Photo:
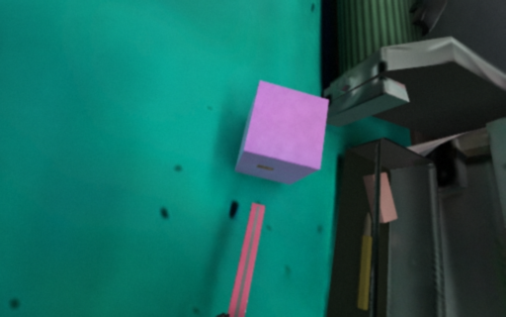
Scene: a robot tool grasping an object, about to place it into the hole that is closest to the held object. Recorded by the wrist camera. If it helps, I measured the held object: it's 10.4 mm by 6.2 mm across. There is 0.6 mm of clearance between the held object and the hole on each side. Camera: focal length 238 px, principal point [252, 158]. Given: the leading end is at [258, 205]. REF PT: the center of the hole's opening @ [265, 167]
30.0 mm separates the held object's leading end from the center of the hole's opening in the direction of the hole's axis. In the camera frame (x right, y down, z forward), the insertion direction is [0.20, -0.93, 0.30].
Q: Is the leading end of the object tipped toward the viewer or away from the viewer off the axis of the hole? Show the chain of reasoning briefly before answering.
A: If it were straight, the object would be seen about 83° from end-on
It's seen about 70° from end-on
Its back end leans 83 - 70 = 13° toward the viewer, so its leading end points away from the viewer
=> away
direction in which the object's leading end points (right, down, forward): [0.20, -0.84, 0.51]
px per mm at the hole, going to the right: 1.3
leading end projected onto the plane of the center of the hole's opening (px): [265, 167]
